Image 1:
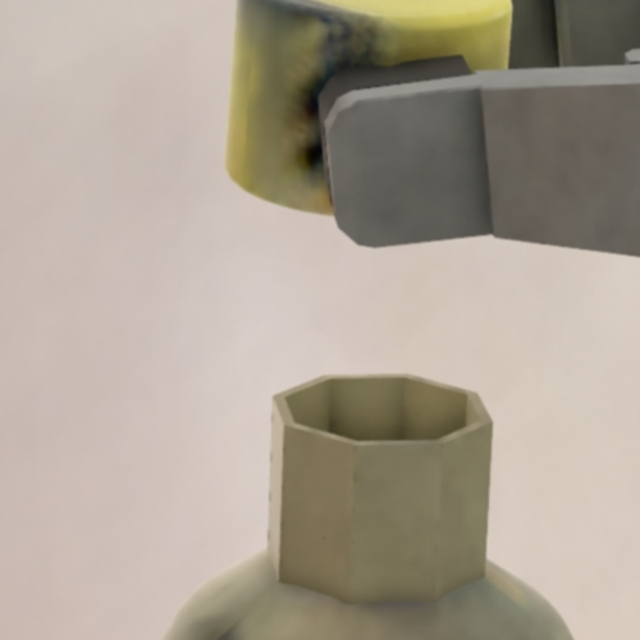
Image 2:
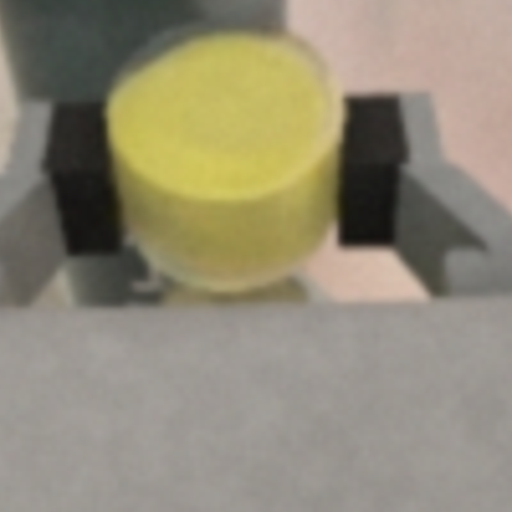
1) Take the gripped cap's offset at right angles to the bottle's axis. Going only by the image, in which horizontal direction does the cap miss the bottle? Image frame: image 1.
Leftward
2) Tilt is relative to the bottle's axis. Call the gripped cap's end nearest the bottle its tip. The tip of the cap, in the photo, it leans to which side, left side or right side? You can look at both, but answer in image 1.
left
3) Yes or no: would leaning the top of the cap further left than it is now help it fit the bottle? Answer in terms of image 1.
yes
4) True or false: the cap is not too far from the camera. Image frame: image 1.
True
